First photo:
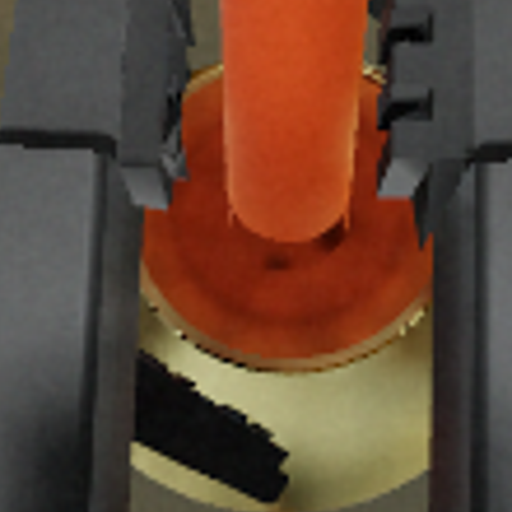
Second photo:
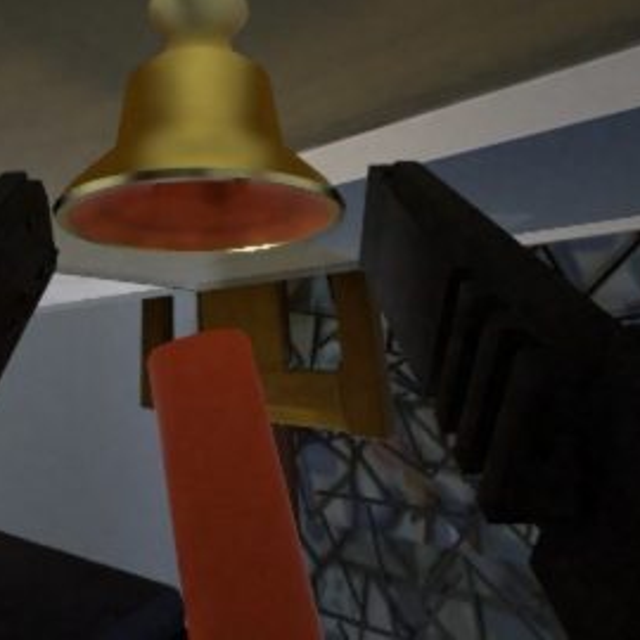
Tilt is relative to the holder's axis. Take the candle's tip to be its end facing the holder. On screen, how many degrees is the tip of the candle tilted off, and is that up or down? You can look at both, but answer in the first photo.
14°, down
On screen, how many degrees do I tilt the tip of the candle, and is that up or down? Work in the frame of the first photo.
14°, up
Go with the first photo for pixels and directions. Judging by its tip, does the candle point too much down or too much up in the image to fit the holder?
down
